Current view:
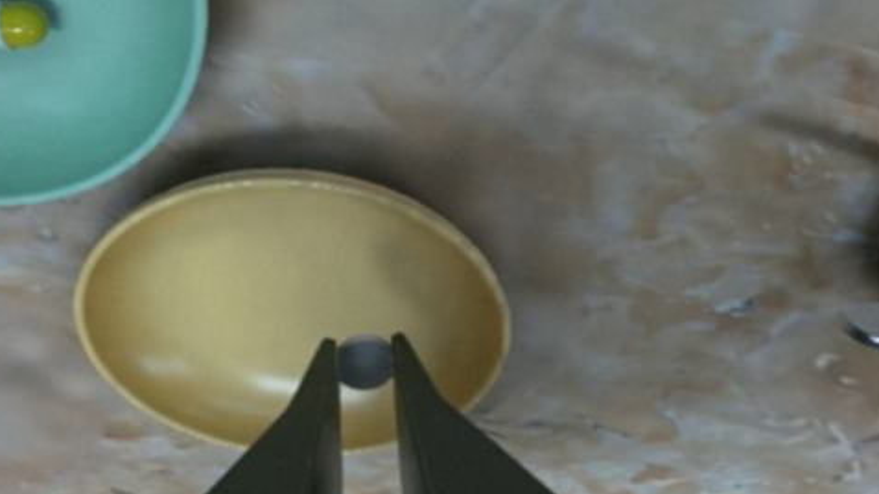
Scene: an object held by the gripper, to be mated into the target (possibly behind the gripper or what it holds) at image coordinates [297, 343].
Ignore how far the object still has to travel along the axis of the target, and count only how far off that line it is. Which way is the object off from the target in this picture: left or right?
right

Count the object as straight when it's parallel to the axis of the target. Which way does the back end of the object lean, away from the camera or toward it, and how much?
Toward the camera, 13.0 degrees.

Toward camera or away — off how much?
14.7 mm toward the camera.

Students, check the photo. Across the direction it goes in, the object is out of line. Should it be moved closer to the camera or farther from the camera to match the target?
Farther
